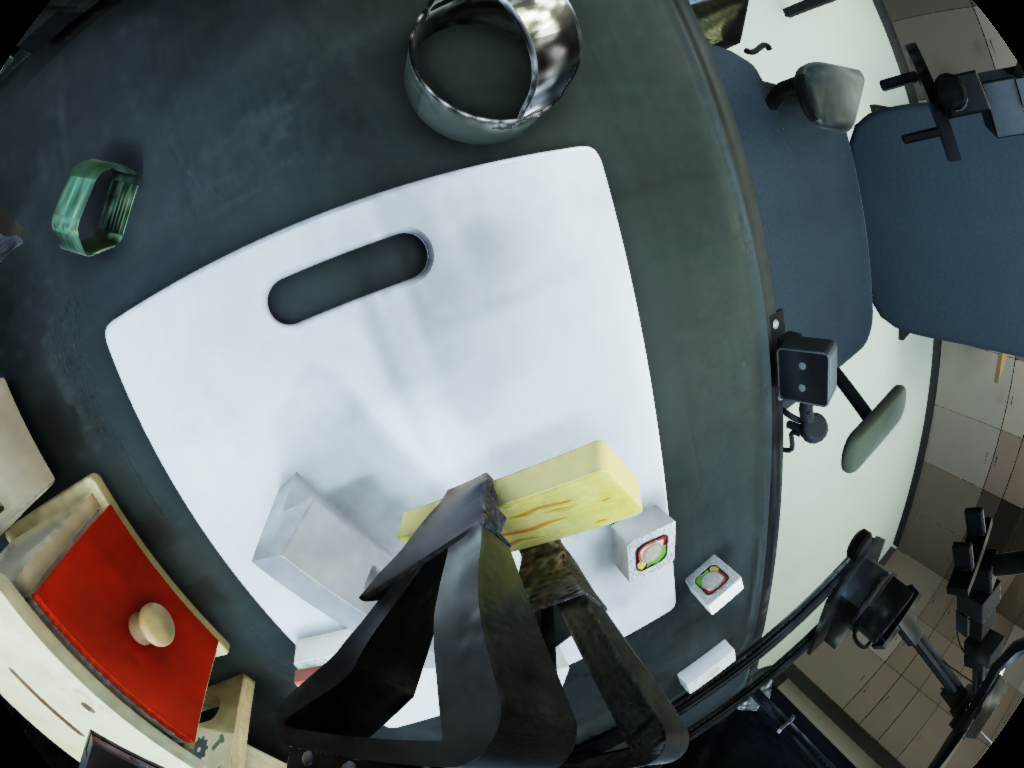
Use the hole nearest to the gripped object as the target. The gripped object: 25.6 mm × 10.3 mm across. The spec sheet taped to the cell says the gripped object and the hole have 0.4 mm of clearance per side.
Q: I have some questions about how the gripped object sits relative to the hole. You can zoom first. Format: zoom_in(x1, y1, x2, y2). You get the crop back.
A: zoom_in(230, 368, 630, 768)
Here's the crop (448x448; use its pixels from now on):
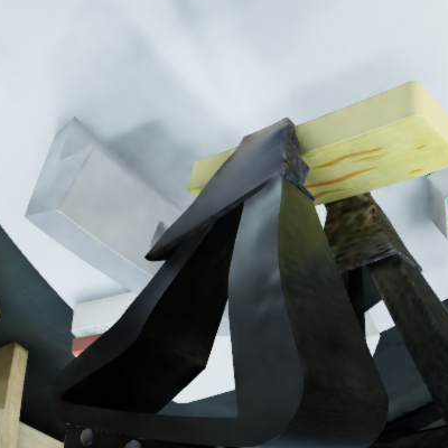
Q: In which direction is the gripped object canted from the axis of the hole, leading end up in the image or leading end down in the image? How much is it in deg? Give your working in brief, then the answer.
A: Leading end at [217, 193]
50 mm back along its center line: [351, 154]
If it were straight, that would be at [351, 155]
The difference has a component of 1.3 px up in the image
At about 3.84 px/mm, that's 1.3 / 3.84 = 0.3 mm
Its rear end leans asin(0.3 / 50) = 0° that way
Answer: 0°
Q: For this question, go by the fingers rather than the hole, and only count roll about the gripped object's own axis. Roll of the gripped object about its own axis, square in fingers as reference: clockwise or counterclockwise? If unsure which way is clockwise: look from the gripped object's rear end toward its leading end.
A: Counterclockwise
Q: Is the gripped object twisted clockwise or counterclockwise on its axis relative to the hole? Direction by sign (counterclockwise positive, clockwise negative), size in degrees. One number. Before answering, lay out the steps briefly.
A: Across its leading end, its midline runs from [214, 208] to [220, 179]
Matched to the hole, that would run from [212, 206] to [221, 180]
So it's rolled about 10° counterclockwise
Answer: 10
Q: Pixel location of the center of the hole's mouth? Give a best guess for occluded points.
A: [181, 252]
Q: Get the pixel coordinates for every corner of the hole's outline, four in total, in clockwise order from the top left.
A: [160, 220], [211, 256], [203, 282], [148, 246]
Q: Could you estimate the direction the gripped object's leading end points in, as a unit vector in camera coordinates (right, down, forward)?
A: [-0.81, 0.41, 0.43]
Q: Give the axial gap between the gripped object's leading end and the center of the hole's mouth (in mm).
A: 28.2
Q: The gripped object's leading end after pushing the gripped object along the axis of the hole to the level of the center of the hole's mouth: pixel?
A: [164, 206]
